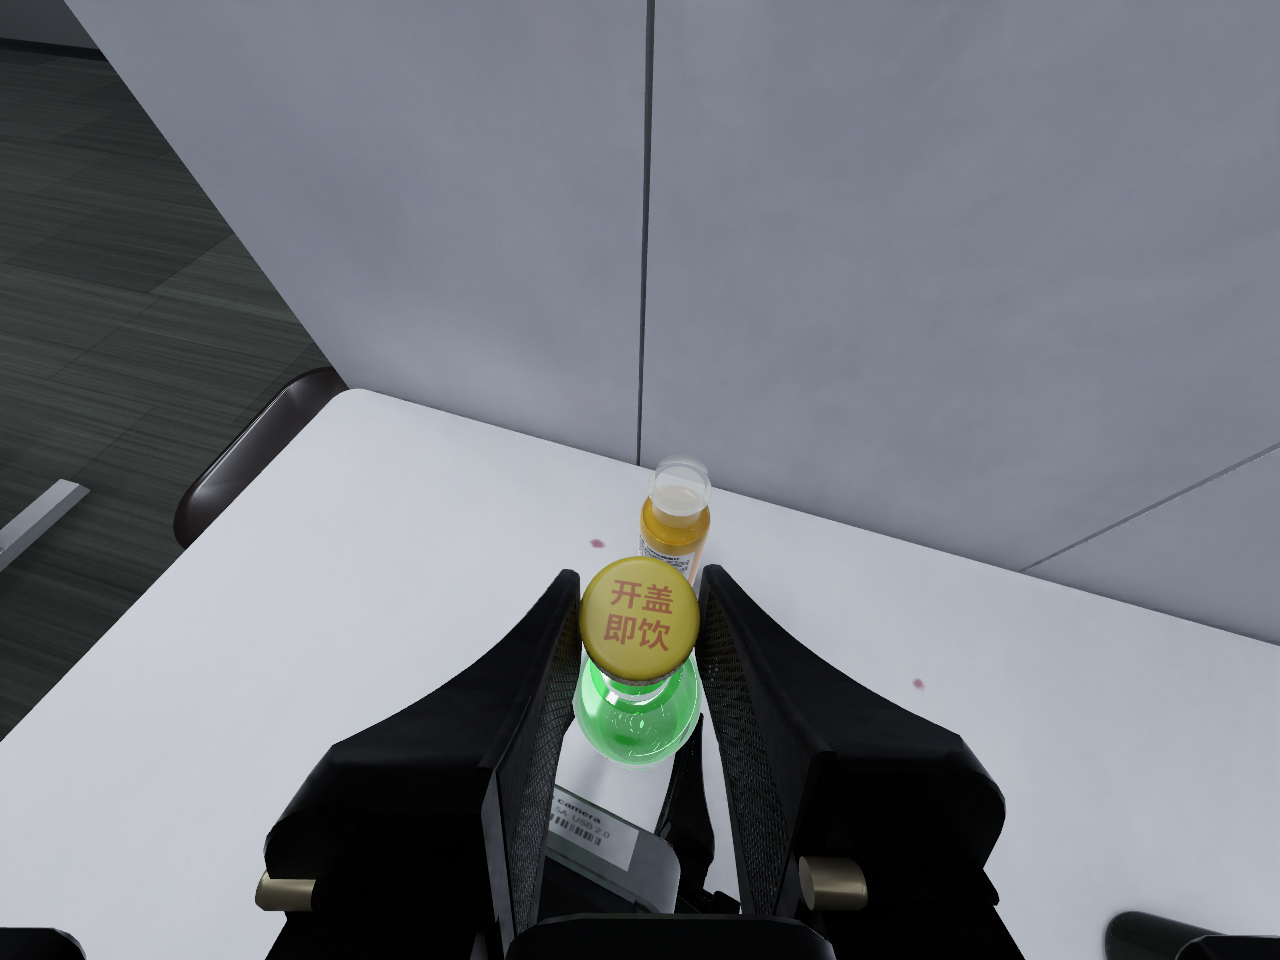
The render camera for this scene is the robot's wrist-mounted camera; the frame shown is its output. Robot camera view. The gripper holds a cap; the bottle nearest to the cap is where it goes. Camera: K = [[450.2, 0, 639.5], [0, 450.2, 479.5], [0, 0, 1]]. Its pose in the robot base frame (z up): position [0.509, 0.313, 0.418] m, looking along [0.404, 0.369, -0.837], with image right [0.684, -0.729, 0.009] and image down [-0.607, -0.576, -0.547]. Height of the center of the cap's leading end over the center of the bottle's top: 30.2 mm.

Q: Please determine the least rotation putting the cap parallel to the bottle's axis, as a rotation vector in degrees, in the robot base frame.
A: [-5, 4, 0]
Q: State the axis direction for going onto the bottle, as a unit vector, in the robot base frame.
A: [0.00, 0.00, -1.00]
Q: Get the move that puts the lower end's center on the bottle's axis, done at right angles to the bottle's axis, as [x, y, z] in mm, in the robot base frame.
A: [-0.8, 0.2, 0.0]
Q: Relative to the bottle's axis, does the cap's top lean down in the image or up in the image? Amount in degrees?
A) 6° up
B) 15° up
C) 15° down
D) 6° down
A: D
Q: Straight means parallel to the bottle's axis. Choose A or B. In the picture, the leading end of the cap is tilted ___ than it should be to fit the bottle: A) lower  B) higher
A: B
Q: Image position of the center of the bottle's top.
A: (636, 651)
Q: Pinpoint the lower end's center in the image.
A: (638, 625)
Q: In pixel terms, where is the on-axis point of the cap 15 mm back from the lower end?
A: (639, 614)
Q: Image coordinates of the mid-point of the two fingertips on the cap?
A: (638, 596)
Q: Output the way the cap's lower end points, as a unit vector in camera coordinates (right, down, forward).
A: [-0.02, 0.45, 0.89]
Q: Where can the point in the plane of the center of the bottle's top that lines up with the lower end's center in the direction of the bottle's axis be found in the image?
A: (638, 650)
